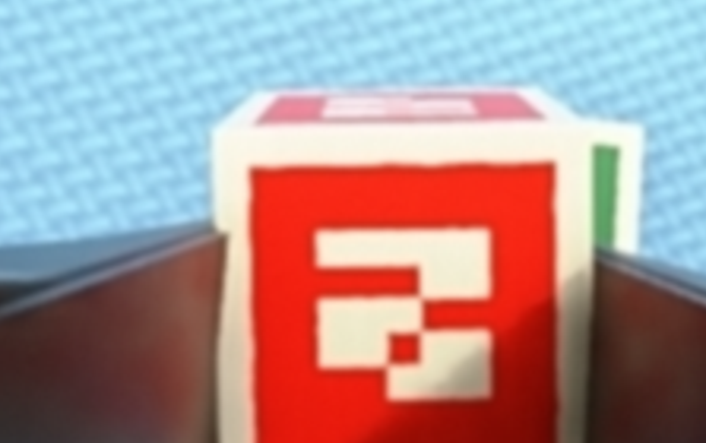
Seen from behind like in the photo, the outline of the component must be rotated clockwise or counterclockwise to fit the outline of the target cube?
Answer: clockwise

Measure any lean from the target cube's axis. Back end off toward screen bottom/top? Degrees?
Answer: Toward screen bottom, 13°

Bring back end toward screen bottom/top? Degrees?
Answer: Toward screen top, 13°

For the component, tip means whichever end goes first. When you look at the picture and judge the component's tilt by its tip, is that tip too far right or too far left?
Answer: The tip is too far right.

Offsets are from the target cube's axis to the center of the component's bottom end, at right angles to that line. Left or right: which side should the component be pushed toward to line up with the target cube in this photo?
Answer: right

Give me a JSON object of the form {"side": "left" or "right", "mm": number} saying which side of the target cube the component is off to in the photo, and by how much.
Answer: {"side": "left", "mm": 20.5}

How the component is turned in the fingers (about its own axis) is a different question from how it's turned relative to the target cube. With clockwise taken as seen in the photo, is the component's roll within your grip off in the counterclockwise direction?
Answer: Yes
